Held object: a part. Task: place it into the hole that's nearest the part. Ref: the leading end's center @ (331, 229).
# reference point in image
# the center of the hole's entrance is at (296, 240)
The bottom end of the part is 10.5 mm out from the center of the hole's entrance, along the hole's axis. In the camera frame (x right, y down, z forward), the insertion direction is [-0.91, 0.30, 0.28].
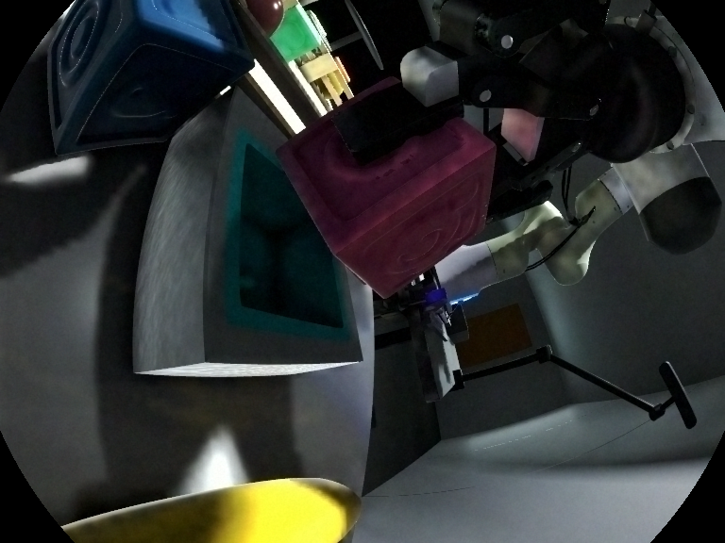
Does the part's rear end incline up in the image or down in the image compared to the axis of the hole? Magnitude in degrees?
up, 14°
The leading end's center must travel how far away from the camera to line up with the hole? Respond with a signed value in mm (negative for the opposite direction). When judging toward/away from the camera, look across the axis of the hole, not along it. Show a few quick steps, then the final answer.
Leading end at (331, 229), hole at (296, 240)
Gap along the axis ≈ 10.5 mm
Pushed straight in, it lands at (307, 239)
Its miss has a component of 10.9 px farther from the camera
Scale that way ≈ 1.18 px/mm
Offset = 10.9 / 1.18 = 9.2 mm
Final answer: -9.2
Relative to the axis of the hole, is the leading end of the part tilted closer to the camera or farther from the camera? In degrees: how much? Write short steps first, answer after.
If it were straight, the part would be seen about 70° from end-on
It's seen about 85° from end-on
Its rear end leans 85 - 70 = 15° farther from the camera, so its leading end points closer to the camera
Final answer: closer, 15°
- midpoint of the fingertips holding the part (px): (364, 194)
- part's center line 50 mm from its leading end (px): (437, 157)
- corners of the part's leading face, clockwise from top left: (271, 150), (330, 216), (384, 301), (332, 256)
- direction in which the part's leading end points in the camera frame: [-0.82, 0.57, 0.09]
